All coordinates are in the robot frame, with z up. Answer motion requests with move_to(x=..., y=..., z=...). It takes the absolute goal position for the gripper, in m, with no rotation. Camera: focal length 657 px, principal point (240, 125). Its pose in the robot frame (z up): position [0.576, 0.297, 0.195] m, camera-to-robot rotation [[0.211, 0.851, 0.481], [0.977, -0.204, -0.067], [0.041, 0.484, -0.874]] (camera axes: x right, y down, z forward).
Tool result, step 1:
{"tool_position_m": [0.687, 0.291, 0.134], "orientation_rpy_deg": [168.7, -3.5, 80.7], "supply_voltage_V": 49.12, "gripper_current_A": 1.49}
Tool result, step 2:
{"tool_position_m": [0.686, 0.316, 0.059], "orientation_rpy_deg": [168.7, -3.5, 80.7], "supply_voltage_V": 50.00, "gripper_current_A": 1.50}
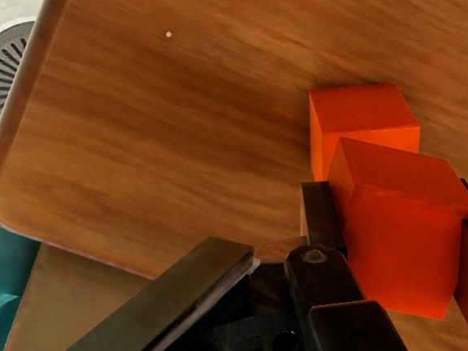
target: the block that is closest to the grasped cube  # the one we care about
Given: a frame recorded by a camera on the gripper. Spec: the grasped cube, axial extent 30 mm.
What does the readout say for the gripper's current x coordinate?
0.686 m
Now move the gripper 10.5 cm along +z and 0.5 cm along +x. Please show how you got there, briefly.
Now at [0.686, 0.316, 0.059]
Move by [0.005, 0.000, 0.105]
x: 0.686 + 0.005 = 0.691
y: 0.316 + 0.000 = 0.316
z: 0.059 + 0.105 = 0.164
Answer: move_to(x=0.691, y=0.316, z=0.164)
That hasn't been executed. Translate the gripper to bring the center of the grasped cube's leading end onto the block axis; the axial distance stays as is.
move_to(x=0.694, y=0.318, z=0.059)
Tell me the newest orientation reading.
[168.7, -3.5, 80.7]
